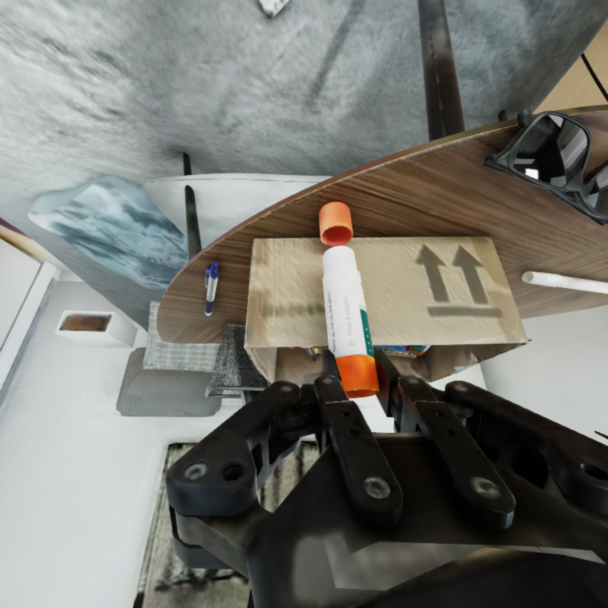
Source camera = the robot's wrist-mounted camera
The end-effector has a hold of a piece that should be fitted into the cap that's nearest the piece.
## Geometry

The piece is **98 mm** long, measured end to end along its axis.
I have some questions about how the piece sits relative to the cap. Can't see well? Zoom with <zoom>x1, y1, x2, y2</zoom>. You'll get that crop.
<zoom>250, 180, 460, 390</zoom>
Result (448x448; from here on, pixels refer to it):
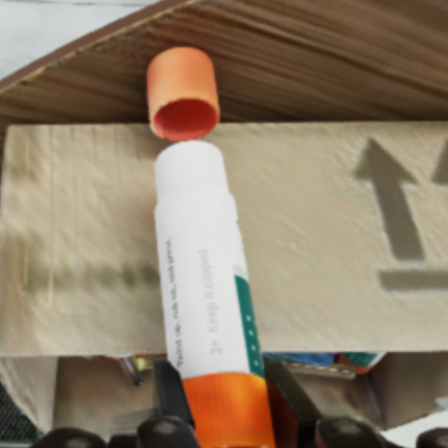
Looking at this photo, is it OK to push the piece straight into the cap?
No. Swing the piece's tail end 3.8° to the far side, pivoting on its leading end. Shift the piece 7.4 mm to the far side. Then slide it straight in.
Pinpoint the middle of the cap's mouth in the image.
(184, 120)
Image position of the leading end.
(188, 163)
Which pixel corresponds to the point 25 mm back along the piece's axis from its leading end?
(196, 223)
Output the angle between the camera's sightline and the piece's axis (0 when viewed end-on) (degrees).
51.5
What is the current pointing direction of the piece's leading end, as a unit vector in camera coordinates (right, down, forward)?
[-0.04, -0.87, 0.49]
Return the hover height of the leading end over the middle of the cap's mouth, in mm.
24.7
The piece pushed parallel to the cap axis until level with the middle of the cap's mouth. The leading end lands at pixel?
(182, 107)
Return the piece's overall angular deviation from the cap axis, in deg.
4.1
